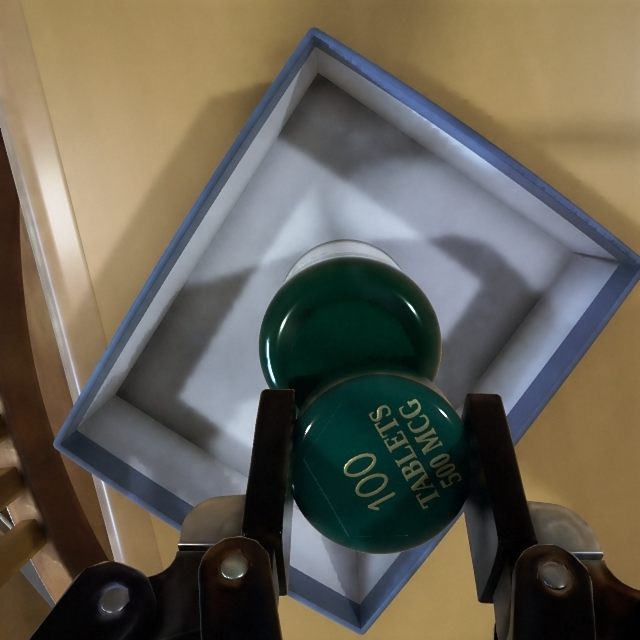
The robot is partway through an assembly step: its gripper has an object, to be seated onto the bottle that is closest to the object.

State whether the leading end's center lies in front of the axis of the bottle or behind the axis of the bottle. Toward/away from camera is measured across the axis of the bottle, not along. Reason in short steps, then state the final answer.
Leading end at [375, 442], bottle at [352, 374]
Gap along the axis ≈ 1.3 mm
Pushed straight on, it lands at [375, 440]
Its miss has a component of 68.3 px away from the viewer
Scale that way ≈ 4.02 px/mm
Offset = 68.3 / 4.02 = 17.0 mm
Final answer: behind
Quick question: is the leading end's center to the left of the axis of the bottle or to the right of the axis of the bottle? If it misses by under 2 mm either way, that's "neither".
right
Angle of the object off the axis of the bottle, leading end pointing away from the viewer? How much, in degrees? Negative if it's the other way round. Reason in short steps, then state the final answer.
If it were straight, the object would be seen about 22° from end-on
It's seen about 18° from end-on
Its back end leans 22 - 18 = 4° toward the viewer, so its leading end points away from the viewer
Final answer: 4
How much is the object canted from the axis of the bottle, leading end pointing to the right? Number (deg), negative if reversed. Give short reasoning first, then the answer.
Leading end at [375, 442]
10 mm back along its center line: [378, 456]
If it were straight, that would be at [378, 459]
The difference has a component of 0.2 px to the left
At about 4.49 px/mm, that's 0.2 / 4.49 = 0.0 mm
Its back end leans asin(0.0 / 10) = 0° that way
Final answer: 0
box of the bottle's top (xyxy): [286, 310, 418, 437]
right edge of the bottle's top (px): [418, 365]
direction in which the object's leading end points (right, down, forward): [0.04, -0.12, 0.99]
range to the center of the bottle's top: 15.1 cm
